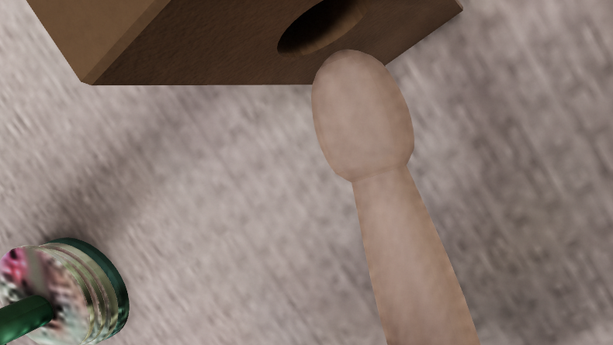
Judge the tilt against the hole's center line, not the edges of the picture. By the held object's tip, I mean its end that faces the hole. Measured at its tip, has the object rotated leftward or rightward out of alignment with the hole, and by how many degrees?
Rightward, 12°

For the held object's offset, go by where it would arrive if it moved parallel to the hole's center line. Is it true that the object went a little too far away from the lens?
Yes

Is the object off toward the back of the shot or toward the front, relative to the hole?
Toward the back
